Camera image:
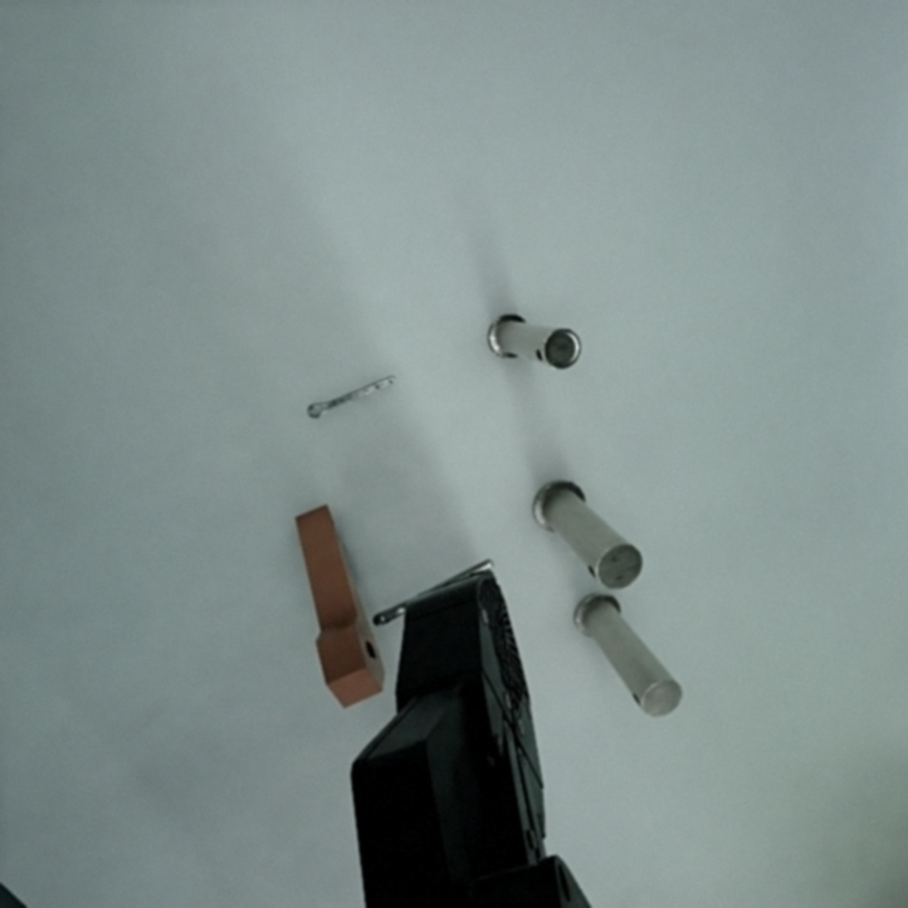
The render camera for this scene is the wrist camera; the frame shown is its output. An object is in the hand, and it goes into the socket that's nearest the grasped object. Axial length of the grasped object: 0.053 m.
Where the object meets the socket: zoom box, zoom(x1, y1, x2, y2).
zoom(290, 560, 440, 710)
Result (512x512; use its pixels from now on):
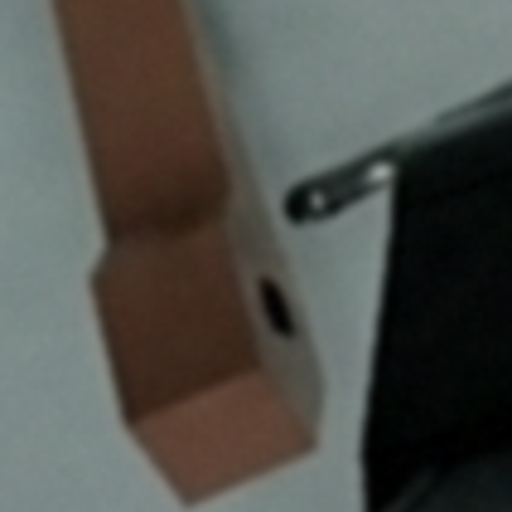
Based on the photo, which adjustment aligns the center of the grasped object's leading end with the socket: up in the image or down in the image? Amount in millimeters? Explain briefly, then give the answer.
Leading end at (286, 214), socket at (276, 306)
Gap along the axis ≈ 5.3 mm
Pushed straight in, it lands at (244, 233)
Its miss has a component of 80.3 px up in the image
Scale that way ≈ 8.88 px/mm
Offset = 80.3 / 8.88 = 9.0 mm
So: 9.0 mm down
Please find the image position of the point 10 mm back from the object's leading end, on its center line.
(363, 175)
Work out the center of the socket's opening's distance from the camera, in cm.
22.3 cm
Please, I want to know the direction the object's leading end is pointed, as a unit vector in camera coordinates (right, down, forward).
[-0.90, 0.44, -0.07]
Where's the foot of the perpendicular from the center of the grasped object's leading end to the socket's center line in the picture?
(318, 288)
